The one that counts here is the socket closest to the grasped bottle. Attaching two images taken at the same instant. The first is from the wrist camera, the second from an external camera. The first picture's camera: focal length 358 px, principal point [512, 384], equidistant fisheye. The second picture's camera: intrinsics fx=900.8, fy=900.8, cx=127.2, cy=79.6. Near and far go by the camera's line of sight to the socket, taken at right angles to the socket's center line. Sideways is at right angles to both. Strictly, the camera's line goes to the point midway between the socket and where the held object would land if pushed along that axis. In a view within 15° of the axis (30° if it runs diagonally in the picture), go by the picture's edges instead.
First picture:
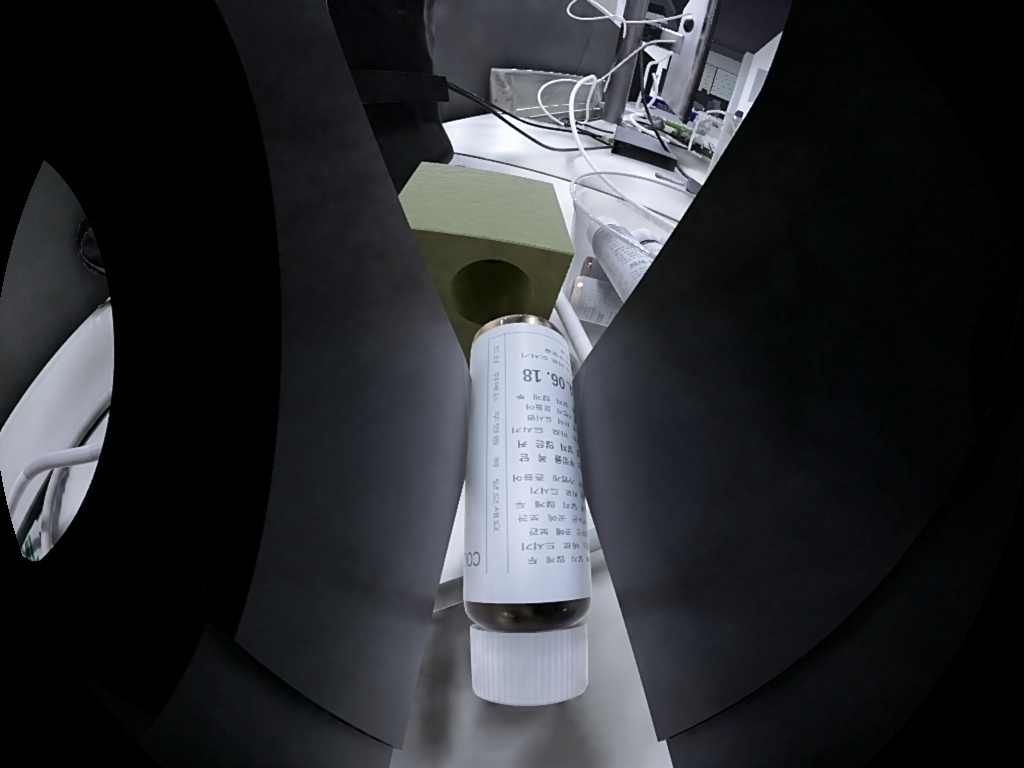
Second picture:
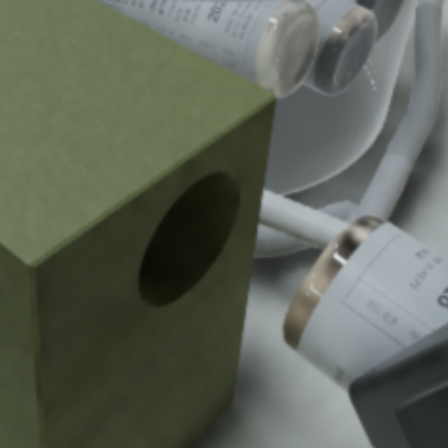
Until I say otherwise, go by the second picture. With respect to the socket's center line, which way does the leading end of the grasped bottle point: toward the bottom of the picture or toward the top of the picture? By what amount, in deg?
3° up
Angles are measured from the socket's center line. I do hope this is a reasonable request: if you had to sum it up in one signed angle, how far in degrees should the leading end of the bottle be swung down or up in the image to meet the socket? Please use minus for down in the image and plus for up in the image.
-3°
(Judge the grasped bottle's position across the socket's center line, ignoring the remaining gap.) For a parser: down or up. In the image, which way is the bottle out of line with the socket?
up
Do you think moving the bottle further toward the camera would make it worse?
No
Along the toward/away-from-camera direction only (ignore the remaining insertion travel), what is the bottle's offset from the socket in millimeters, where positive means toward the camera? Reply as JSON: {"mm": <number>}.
{"mm": -3}
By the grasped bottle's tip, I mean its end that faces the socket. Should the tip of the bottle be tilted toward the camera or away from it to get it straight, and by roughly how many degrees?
Away from the camera, 6°
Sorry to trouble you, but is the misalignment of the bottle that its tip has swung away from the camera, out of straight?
No
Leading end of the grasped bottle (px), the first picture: [519, 342]
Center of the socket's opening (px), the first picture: [491, 295]
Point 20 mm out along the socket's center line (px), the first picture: [488, 343]
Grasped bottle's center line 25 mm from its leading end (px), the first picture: [522, 435]
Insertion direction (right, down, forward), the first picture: [-0.01, -0.79, 0.62]
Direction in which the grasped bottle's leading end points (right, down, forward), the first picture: [-0.02, -0.85, 0.52]
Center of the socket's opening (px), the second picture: [191, 239]
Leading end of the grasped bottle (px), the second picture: [324, 274]
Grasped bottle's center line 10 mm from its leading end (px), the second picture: [381, 315]
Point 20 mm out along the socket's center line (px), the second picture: [294, 309]
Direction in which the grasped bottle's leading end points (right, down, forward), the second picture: [-0.73, -0.49, 0.47]
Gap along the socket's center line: 20 mm
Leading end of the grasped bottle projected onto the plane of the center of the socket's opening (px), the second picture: [221, 209]
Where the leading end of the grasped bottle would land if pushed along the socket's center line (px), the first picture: [517, 294]
